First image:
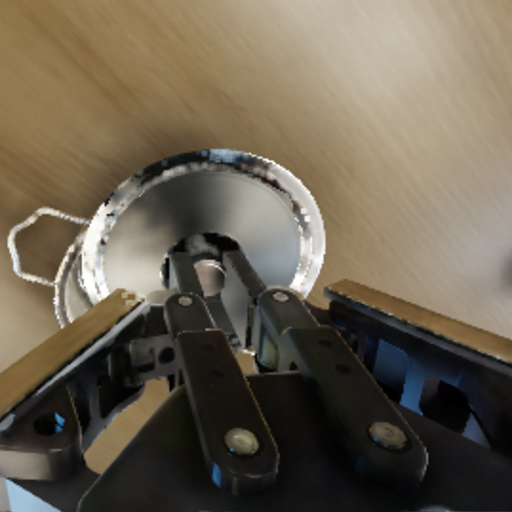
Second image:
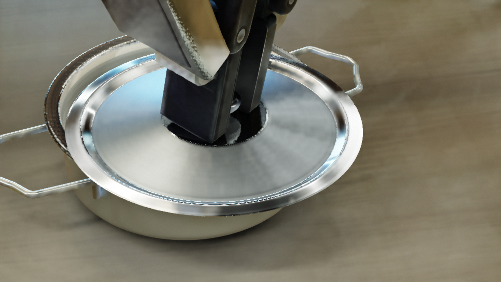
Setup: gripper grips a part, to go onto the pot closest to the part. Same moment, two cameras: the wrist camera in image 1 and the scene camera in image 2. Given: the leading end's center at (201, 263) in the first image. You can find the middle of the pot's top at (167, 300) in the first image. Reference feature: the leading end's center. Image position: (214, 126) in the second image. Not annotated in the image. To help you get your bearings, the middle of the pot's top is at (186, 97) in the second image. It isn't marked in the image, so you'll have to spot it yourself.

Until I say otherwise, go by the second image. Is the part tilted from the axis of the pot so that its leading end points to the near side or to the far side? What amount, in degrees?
1 degree to the near side
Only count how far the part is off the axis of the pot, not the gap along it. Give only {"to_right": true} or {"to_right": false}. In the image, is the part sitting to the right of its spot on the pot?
{"to_right": true}
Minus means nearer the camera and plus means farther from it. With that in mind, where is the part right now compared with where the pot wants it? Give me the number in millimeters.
-23.4 mm
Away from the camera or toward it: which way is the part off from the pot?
toward
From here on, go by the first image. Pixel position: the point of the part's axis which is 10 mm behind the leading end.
(206, 278)
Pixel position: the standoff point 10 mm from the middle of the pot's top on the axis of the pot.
(169, 315)
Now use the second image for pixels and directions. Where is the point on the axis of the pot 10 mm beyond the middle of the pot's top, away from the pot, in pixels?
(186, 73)
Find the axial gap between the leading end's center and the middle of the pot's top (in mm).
4.2
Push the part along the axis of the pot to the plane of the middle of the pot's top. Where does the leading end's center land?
(214, 136)
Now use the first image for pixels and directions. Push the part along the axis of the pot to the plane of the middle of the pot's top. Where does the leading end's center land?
(199, 258)
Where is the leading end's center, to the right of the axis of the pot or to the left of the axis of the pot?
right
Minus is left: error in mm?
18.3 mm
